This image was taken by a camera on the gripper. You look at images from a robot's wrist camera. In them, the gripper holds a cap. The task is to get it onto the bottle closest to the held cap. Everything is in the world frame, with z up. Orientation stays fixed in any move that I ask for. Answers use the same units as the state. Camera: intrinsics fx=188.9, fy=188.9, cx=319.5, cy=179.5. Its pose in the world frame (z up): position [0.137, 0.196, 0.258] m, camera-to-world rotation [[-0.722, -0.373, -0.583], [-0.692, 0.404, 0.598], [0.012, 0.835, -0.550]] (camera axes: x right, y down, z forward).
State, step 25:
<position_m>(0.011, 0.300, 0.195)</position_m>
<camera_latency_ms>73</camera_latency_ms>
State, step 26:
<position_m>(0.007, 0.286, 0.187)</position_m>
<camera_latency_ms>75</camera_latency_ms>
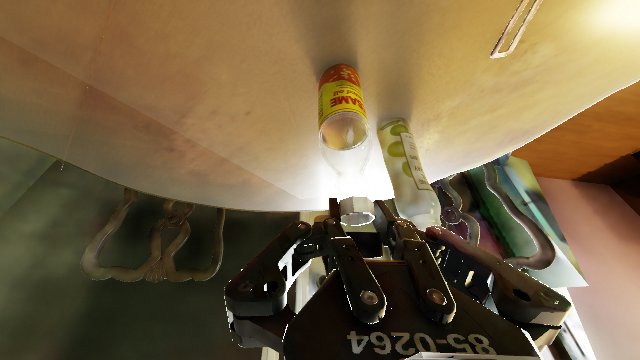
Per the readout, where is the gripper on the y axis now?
0.286 m

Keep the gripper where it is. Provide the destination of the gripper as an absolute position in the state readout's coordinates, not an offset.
(0.007, 0.286, 0.187)
